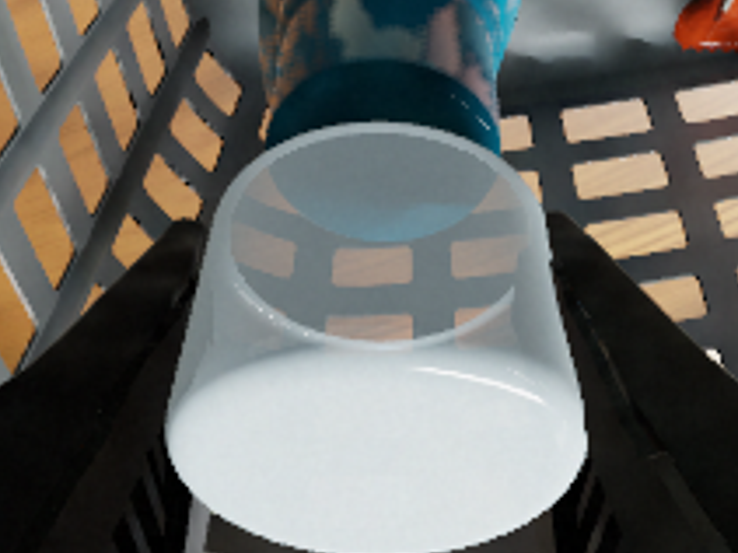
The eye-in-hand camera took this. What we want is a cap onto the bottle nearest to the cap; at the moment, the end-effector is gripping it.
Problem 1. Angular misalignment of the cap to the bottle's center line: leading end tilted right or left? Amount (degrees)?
left, 1°
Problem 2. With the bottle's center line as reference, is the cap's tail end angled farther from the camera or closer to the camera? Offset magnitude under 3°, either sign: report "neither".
neither
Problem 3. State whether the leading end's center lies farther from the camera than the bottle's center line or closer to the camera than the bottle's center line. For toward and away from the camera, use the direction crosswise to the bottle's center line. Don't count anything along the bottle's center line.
farther
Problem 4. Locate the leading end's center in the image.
[379, 248]
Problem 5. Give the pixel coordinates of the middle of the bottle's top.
[382, 163]
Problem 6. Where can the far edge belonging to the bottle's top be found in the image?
[379, 248]
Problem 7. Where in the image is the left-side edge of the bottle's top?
[263, 157]
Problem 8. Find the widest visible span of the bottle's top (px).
236 px
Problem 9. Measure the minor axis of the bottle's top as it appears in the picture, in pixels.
180 px
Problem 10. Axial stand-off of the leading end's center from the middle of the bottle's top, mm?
12 mm
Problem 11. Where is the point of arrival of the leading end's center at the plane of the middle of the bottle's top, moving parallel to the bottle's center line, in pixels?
[383, 174]
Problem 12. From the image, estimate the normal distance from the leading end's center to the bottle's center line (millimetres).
2 mm
